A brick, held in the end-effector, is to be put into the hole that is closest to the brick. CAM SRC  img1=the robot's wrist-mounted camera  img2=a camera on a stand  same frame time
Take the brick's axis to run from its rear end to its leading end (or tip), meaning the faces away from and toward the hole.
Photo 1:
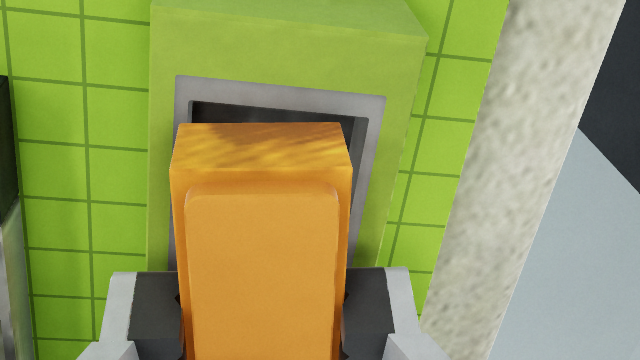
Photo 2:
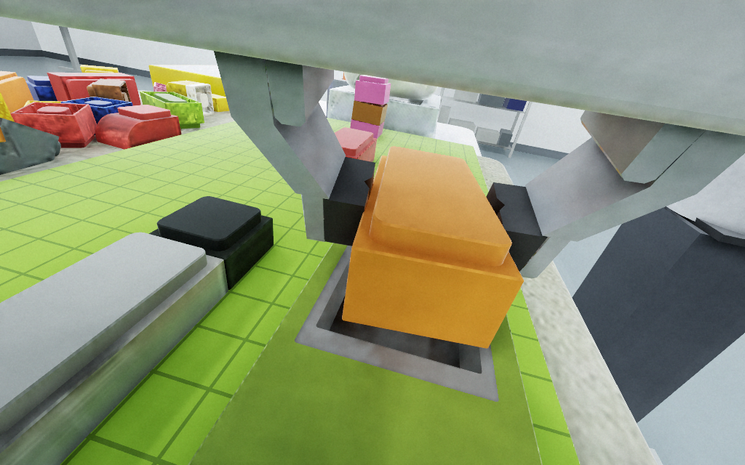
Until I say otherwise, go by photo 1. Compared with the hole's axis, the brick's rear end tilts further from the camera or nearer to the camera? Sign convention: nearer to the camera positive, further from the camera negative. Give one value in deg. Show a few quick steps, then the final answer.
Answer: Leading end at [261, 253]
20 mm back along its center line: [263, 314]
If it were straight, that would be at [262, 315]
The difference has a component of 1.1 px nearer to the camera
At about 3.91 px/mm, that's 1.1 / 3.91 = 0.3 mm
Its rear end leans asin(0.3 / 20) = 1° that way, so its leading end points further from the camera
Answer: +1

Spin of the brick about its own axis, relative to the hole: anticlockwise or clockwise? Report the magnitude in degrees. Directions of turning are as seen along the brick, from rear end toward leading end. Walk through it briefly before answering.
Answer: Across its leading end, its midline runs from [188, 255] to [333, 252]
Matched to the hole, that would run from [188, 249] to [332, 258]
So it's rolled about 6° anticlockwise
Answer: Anticlockwise, 6°
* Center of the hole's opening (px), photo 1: [263, 247]
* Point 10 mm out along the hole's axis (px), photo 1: [263, 275]
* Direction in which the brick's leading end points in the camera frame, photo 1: [-0.09, -0.49, 0.86]
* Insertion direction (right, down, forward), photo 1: [-0.08, -0.51, 0.86]
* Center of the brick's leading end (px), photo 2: [413, 252]
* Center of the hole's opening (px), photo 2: [412, 259]
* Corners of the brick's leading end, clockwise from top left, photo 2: [373, 201], [451, 216], [488, 349], [341, 321]
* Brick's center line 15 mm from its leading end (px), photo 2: [424, 209]
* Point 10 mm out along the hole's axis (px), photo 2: [419, 232]
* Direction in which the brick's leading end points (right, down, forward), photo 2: [-0.15, 0.85, 0.50]
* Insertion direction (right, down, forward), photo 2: [-0.14, 0.85, 0.52]
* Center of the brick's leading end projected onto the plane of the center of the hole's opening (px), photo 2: [411, 259]
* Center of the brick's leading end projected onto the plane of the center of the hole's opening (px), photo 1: [261, 247]

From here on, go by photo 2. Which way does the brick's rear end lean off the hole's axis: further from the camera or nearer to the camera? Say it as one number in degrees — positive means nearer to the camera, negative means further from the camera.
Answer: -1

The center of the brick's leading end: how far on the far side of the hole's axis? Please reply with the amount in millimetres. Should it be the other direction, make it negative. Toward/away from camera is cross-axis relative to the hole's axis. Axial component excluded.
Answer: +0.1
